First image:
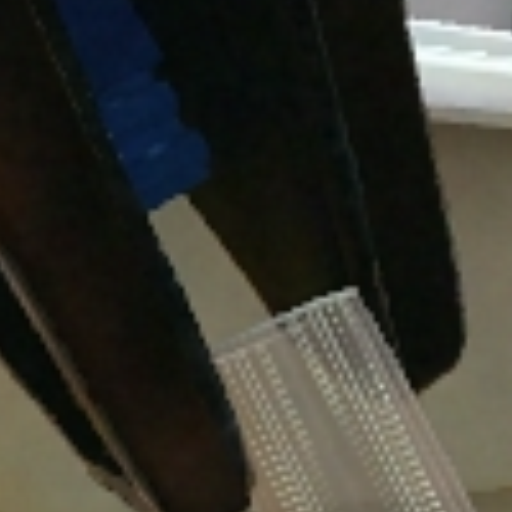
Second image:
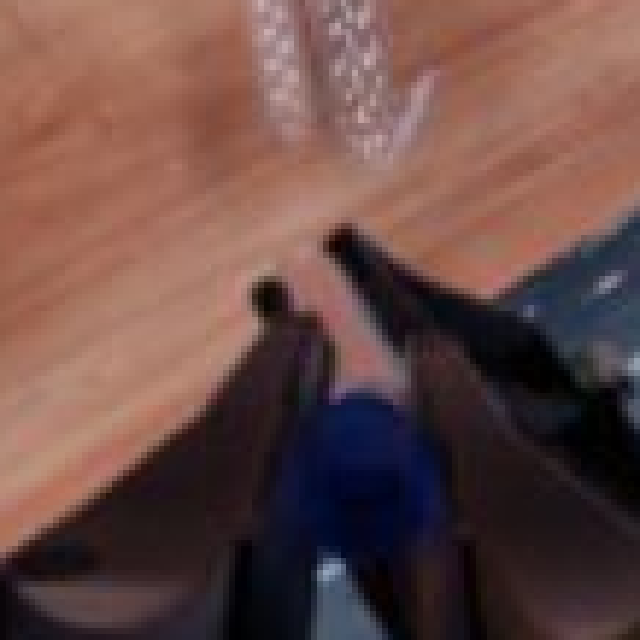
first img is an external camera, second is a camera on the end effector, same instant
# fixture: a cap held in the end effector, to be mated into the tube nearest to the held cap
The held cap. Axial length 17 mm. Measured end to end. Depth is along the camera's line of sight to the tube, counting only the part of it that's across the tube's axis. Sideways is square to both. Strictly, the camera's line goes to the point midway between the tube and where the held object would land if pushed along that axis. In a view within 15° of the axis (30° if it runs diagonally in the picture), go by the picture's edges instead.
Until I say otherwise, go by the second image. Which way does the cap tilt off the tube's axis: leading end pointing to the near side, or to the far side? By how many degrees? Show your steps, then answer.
Leading end at (364, 426)
10 mm back along its center line: (362, 476)
If it were straight, that would be at (378, 462)
The difference has a component of 7.8 px to the far side
At about 8.24 px/mm, that's 7.8 / 8.24 = 0.9 mm
Its rear end leans asin(0.9 / 10) = 5° that way, so its leading end points to the near side
So: Near side, 5°

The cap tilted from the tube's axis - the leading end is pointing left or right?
Right

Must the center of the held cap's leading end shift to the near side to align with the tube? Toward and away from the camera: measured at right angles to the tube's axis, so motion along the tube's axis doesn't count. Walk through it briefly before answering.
The second image: leading end at (364, 426), tube at (372, 415)
The first image: leading end at (152, 208), tube at (272, 328)
Let g be the gap along the axis, d the offset away from the second image's camera, and s the offset to the right in the second image
s ≈ -1.4 mm
In the second image it looks 0.8 mm out along the axis: 0.42 g + 0.91 d + 0.01 s = 0.8
In the first image it looks 10.4 mm out along the axis: 1.0 g + 0.06 d - 0.06 s = 10.4
Solving: g = 10.6 mm, d = -4.0 mm
So: No
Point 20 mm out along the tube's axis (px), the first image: (138, 59)
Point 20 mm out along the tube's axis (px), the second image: (401, 485)
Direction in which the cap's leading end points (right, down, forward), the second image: [0.00, -0.46, 0.89]
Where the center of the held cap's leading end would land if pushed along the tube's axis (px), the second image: (350, 392)
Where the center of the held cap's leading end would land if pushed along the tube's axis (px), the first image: (222, 354)
